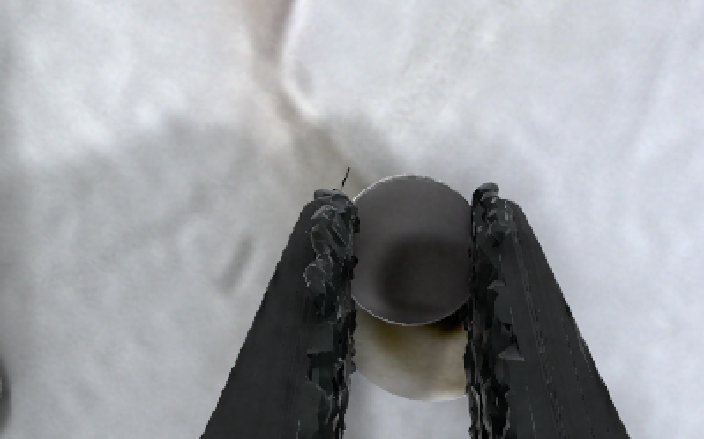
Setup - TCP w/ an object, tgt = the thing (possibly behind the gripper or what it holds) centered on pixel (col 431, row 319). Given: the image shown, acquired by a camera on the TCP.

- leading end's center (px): [409, 246]
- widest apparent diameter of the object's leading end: 146 px
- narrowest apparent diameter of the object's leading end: 143 px
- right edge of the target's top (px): [529, 315]
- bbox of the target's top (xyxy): [336, 231, 527, 402]
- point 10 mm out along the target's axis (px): [434, 360]
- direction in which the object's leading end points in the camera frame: [0.08, -0.08, 0.99]
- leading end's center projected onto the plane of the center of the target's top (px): [409, 235]
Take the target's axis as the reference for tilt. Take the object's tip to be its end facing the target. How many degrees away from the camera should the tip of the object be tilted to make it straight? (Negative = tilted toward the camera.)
-14.3°
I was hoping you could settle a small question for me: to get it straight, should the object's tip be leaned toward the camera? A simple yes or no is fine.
Yes
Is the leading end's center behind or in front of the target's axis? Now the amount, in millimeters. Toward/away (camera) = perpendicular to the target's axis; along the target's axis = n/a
in front, 11.4 mm
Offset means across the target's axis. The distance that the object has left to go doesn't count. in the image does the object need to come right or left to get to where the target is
right
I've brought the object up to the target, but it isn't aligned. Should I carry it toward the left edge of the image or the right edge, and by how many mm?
The right edge, 2.1 mm
